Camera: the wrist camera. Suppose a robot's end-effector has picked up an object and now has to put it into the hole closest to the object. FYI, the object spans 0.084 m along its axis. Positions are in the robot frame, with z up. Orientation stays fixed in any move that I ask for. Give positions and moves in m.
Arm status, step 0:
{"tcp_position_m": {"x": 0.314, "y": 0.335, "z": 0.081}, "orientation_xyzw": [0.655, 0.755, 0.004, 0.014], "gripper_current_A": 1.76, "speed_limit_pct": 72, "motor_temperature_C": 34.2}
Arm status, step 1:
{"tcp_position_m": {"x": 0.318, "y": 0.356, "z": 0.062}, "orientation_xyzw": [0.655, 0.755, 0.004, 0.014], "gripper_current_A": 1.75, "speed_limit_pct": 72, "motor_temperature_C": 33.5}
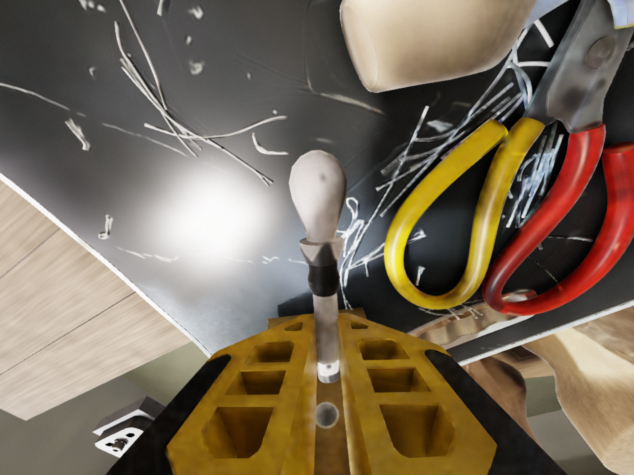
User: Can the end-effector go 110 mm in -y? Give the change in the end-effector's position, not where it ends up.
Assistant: {"x": 0.000, "y": -0.110, "z": 0.000}
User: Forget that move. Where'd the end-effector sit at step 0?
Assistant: {"x": 0.314, "y": 0.335, "z": 0.081}
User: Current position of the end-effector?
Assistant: {"x": 0.318, "y": 0.356, "z": 0.062}
